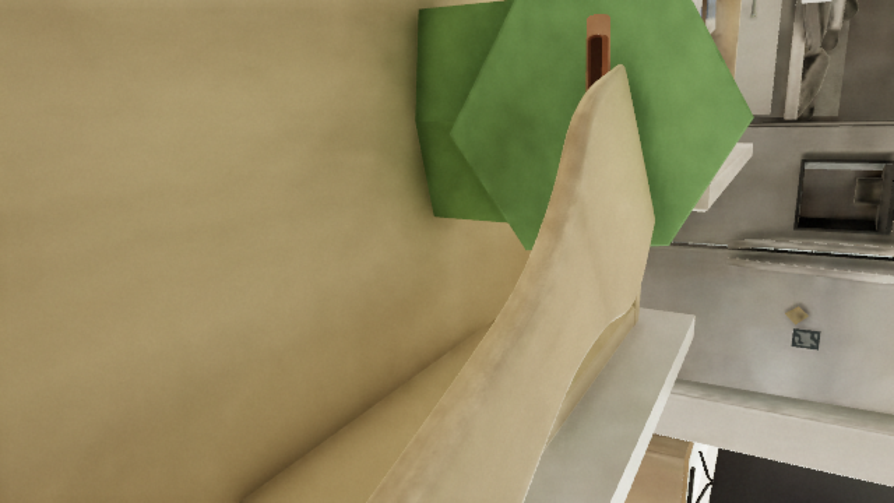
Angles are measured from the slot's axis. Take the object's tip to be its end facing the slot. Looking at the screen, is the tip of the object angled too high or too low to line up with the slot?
Too high
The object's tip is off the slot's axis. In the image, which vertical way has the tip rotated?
Up
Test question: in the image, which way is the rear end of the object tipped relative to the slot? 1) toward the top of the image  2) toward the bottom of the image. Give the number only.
2
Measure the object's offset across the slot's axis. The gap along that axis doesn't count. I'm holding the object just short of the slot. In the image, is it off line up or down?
down
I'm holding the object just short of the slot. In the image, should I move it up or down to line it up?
up
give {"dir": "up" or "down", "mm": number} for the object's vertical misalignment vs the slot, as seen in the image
{"dir": "down", "mm": 6}
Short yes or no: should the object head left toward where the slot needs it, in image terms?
Yes
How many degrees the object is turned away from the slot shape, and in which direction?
12.3° counterclockwise
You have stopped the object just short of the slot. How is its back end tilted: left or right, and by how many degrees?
Left, 17.2°
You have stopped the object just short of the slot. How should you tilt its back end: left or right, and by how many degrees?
Right, 17.2°
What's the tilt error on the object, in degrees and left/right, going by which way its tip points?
17.2° right
